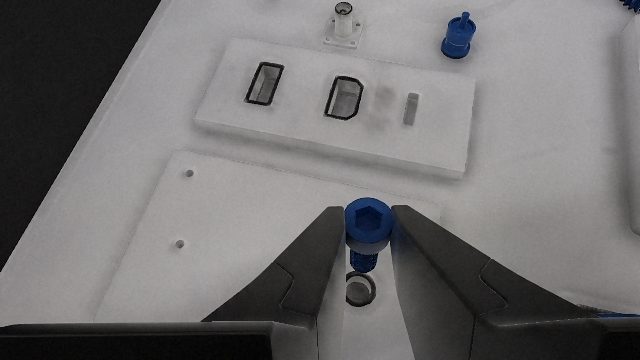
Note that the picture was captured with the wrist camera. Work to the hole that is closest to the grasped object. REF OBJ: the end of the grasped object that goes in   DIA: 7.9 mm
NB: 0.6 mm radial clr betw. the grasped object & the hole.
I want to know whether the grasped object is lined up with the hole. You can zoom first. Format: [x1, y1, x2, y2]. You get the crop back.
[310, 210, 420, 320]
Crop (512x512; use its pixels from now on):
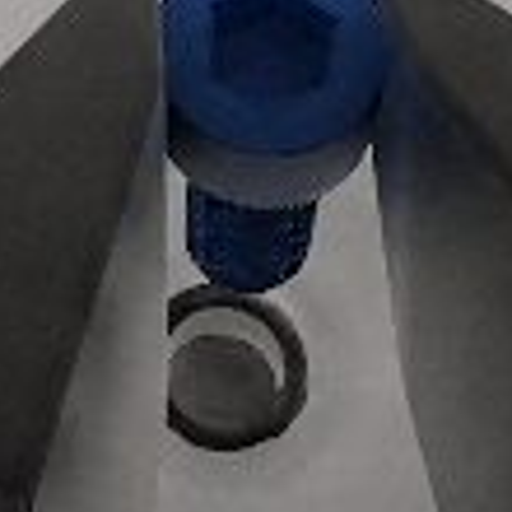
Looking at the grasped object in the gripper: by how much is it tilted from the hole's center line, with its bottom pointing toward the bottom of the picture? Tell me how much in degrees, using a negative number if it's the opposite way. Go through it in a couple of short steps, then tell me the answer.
Bottom at [247, 235]
20 mm back along its center line: [263, 104]
If it were straight, that would be at [267, 127]
The difference has a component of 23.2 px toward the top of the picture
At about 17.33 px/mm, that's 23.2 / 17.33 = 1.3 mm
Its back end leans asin(1.3 / 20) = 4° that way, so its bottom points toward the bottom of the picture
Answer: 4
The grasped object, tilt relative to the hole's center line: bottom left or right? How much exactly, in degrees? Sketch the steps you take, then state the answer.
Bottom at [247, 235]
20 mm back along its center line: [263, 104]
If it were straight, that would be at [267, 127]
The difference has a component of 2.7 px left
At about 18.34 px/mm, that's 2.7 / 18.34 = 0.1 mm
Its back end leans asin(0.1 / 20) = 0° that way
Answer: 0 degrees
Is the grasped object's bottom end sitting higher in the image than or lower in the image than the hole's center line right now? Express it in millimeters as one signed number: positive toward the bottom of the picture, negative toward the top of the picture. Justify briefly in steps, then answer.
Bottom at [247, 235], hole at [222, 366]
Gap along the axis ≈ 28.1 mm
Pushed straight in, it lands at [228, 345]
Its miss has a component of 21.2 px toward the top of the picture
Scale that way ≈ 13.3 px/mm
Offset = 21.2 / 13.3 = 1.6 mm
Answer: -1.6
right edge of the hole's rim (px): [285, 365]
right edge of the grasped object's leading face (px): [311, 234]
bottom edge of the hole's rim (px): [225, 429]
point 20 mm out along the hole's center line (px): [235, 294]
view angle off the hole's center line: 14 degrees
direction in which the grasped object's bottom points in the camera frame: [0.04, 0.52, 0.86]
